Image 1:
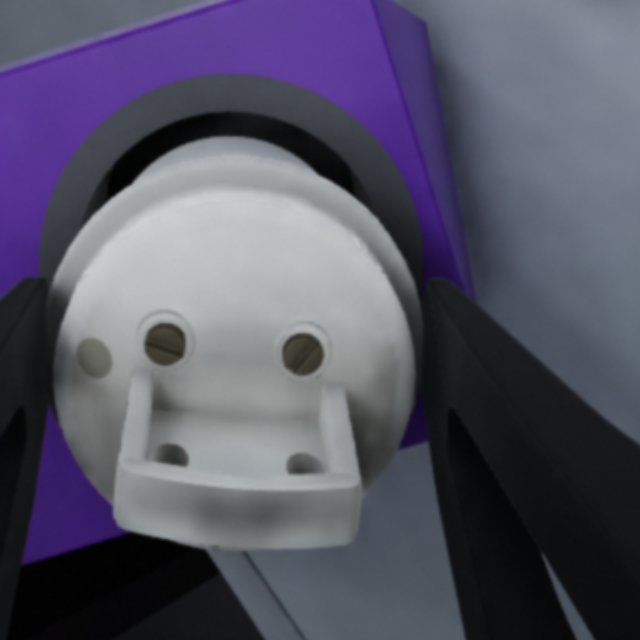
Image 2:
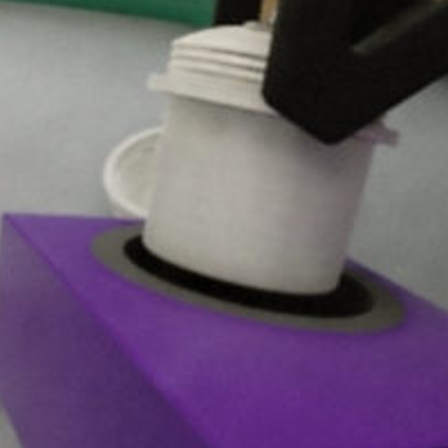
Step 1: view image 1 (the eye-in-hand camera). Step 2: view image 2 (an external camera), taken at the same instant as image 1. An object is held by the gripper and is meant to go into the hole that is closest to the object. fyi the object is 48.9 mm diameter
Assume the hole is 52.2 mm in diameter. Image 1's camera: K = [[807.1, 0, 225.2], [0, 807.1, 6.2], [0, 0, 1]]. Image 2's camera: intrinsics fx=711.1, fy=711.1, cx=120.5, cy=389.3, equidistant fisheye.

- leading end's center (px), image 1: (228, 252)
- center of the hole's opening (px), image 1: (230, 265)
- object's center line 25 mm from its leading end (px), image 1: (232, 321)
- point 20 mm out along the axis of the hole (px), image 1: (230, 315)
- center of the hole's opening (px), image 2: (250, 268)
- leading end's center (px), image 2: (240, 261)
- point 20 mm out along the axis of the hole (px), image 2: (271, 172)
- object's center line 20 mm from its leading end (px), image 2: (262, 164)
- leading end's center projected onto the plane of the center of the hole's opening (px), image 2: (238, 267)
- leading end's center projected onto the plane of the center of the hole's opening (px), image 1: (228, 250)
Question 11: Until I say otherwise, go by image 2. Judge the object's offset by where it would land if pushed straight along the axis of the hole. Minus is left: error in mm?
-2.4 mm
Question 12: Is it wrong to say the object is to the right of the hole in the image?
Yes
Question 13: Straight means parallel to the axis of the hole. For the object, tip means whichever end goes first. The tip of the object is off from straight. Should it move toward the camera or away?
away
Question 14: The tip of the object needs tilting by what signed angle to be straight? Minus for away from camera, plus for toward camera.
-1.6°
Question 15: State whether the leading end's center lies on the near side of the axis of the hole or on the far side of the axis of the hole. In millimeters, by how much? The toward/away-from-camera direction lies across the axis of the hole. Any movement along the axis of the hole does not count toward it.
1.0 mm to the near side
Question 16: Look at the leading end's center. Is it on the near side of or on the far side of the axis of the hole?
near side
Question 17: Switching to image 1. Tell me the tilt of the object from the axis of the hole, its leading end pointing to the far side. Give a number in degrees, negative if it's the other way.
-1.4
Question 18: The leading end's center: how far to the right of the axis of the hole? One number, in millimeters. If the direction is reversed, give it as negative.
-0.3
